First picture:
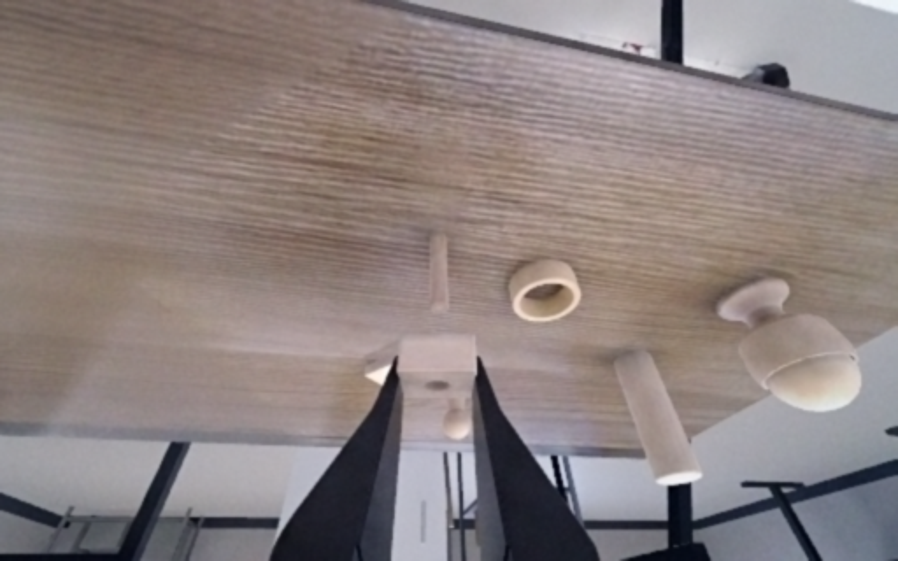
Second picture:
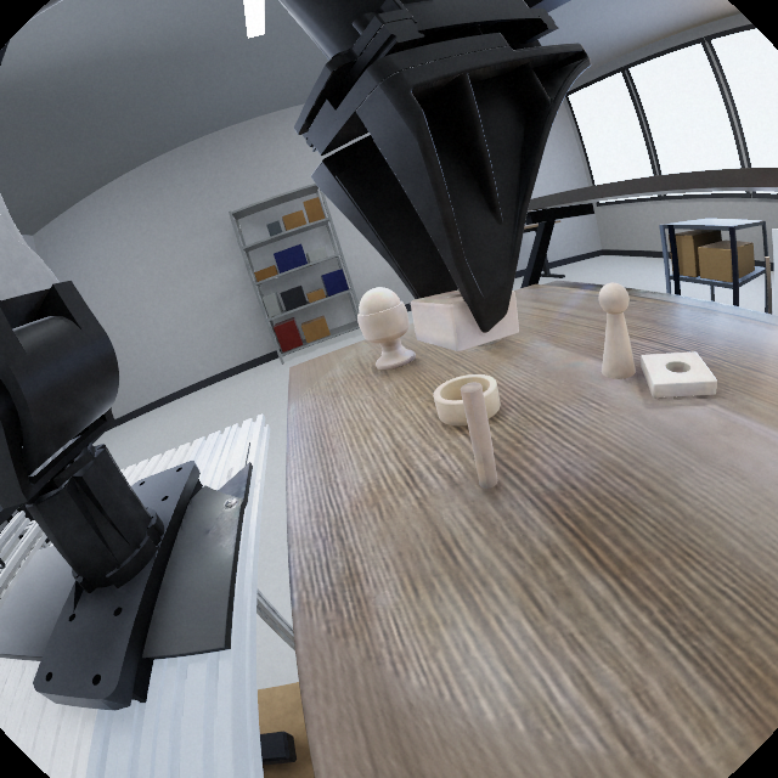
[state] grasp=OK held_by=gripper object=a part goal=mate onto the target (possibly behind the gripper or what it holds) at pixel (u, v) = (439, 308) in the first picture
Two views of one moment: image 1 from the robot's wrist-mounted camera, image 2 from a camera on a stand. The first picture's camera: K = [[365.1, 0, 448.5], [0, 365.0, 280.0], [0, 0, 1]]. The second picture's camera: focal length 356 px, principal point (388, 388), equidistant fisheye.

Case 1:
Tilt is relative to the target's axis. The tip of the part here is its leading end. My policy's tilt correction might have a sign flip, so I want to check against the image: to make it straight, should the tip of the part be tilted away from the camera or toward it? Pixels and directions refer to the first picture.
The tip should be tilted away from the camera.

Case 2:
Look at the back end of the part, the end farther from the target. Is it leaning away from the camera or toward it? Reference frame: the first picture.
Away

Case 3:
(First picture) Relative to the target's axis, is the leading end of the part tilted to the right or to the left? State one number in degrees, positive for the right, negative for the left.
+1

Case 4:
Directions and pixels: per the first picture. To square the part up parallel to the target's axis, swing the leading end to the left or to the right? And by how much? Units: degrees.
1° left

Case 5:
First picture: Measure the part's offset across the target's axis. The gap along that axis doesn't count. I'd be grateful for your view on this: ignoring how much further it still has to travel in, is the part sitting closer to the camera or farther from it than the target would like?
farther

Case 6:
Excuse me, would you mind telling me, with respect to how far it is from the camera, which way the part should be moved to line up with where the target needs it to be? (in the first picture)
Nearer the camera
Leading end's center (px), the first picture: (437, 350)
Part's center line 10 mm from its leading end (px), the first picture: (437, 372)
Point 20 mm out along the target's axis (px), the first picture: (439, 345)
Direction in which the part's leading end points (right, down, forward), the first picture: [-0.01, -0.80, 0.60]
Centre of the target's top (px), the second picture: (470, 386)
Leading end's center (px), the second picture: (466, 335)
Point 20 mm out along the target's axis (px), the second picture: (460, 339)
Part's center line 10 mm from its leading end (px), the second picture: (462, 310)
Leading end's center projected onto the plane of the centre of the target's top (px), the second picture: (476, 384)
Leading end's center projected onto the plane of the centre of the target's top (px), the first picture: (437, 311)

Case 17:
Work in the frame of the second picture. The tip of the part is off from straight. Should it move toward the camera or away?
away

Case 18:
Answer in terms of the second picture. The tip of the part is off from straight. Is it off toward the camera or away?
toward
